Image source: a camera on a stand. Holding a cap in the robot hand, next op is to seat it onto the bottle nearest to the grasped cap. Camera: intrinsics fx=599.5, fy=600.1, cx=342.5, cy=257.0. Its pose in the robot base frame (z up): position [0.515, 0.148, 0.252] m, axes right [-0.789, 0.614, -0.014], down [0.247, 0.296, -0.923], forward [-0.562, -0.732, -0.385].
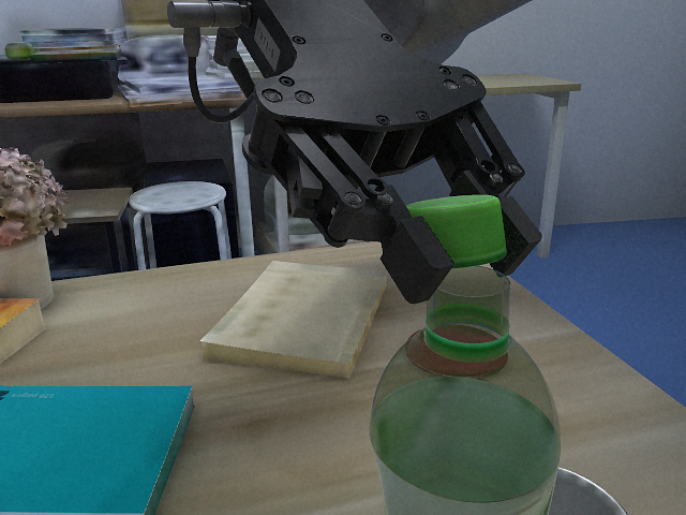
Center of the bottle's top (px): [468, 280]
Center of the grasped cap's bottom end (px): [456, 258]
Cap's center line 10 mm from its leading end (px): [453, 226]
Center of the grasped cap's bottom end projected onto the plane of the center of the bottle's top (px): [455, 274]
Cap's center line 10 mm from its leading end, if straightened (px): [458, 227]
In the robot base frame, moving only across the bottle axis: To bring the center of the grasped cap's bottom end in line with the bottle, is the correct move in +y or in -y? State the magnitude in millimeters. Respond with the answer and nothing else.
5 mm +y
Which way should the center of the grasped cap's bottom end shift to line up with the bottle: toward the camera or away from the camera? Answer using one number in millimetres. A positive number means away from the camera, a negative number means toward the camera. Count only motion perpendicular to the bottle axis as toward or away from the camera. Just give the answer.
-3
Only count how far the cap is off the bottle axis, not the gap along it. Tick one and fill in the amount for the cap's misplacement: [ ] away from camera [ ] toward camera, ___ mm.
Away from camera, 3 mm
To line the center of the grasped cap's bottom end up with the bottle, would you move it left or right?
Right
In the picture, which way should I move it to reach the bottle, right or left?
right
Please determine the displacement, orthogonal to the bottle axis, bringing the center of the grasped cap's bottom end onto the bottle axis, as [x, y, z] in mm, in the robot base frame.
[-0.1, 5.4, 0.0]
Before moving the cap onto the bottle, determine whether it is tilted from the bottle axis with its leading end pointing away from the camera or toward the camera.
Toward
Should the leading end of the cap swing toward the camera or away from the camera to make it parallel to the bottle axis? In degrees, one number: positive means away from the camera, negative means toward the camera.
11
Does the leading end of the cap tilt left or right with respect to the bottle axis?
Right
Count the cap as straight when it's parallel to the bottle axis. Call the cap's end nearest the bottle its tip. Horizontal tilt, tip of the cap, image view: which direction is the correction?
Left
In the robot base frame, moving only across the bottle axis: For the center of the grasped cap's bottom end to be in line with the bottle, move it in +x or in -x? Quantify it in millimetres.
0 mm
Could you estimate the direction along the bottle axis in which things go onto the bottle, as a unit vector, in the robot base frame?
[0.00, 0.00, -1.00]
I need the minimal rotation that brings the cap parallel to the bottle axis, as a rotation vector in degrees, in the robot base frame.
[-14, 3, 0]
